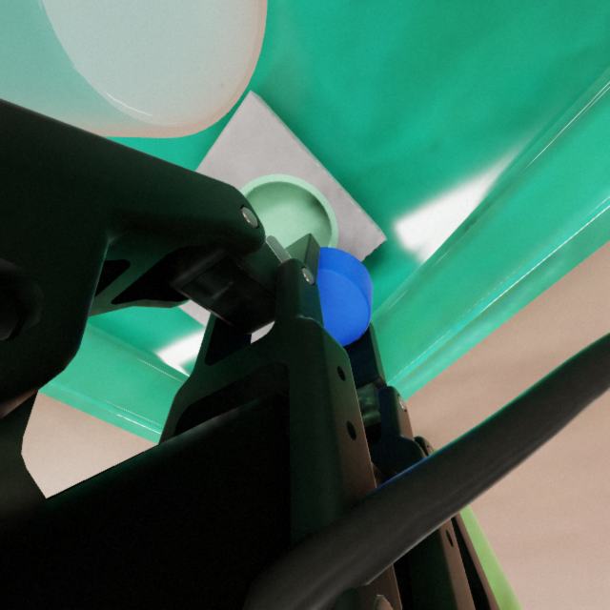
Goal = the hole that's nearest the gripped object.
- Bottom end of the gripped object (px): [326, 289]
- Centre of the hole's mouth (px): [280, 236]
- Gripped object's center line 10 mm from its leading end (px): [322, 302]
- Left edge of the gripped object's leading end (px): [283, 276]
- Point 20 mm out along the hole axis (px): [272, 252]
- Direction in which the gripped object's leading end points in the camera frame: [0.22, -0.56, 0.80]
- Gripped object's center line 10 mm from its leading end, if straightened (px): [326, 300]
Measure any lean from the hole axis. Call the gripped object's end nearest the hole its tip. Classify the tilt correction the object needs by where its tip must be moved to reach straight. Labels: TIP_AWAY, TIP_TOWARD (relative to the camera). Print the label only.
TIP_AWAY
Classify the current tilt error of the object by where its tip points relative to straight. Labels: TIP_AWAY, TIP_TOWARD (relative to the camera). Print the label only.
TIP_TOWARD
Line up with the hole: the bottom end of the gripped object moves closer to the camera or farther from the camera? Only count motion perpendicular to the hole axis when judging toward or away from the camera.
Closer
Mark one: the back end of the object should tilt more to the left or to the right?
right
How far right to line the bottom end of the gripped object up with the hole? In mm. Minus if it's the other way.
-23
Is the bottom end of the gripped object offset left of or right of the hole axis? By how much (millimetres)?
23 mm right
